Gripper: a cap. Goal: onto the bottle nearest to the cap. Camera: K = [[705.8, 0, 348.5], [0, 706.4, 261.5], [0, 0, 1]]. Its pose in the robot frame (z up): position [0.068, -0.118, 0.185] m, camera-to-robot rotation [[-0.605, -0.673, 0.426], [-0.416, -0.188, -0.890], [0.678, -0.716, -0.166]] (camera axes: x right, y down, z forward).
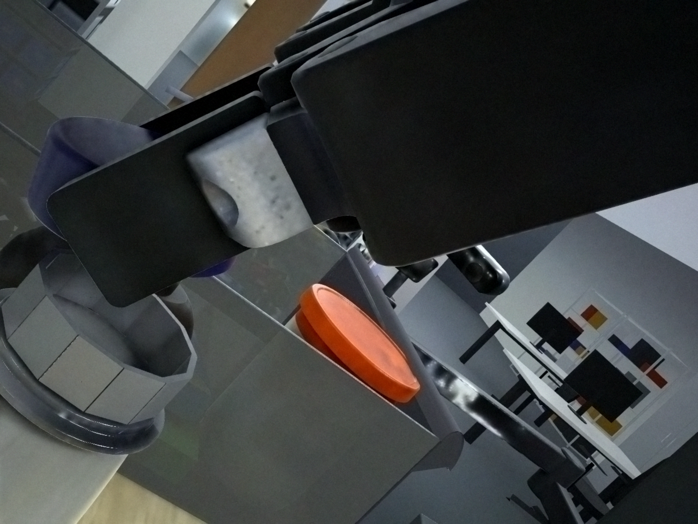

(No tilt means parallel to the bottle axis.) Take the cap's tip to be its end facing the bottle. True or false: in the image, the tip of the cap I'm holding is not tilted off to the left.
True
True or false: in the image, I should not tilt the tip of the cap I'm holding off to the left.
False
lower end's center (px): [136, 225]
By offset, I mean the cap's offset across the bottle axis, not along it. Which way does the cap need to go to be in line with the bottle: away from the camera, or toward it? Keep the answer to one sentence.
It needs to go toward the camera.
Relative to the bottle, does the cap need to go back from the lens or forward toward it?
Forward toward the lens, 11.8 mm.
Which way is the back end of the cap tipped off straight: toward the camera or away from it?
The back end is tipped toward the camera.
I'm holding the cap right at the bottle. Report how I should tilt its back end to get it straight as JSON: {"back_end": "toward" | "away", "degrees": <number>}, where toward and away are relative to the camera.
{"back_end": "away", "degrees": 5}
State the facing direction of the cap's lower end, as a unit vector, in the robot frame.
[-0.21, -0.27, -0.94]
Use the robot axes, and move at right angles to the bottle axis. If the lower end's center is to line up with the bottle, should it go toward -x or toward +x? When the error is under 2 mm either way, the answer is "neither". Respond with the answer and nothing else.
-x
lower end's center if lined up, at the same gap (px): [160, 271]
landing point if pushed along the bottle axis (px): [103, 264]
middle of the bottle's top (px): [123, 312]
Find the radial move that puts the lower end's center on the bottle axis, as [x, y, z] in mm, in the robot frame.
[-14.2, 3.8, 0.0]
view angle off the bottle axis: 66°
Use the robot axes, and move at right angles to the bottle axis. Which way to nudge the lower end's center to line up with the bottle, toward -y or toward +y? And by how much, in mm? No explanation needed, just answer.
+y, 3.8 mm
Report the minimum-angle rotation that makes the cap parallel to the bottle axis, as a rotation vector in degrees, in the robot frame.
[16, -12, 0]
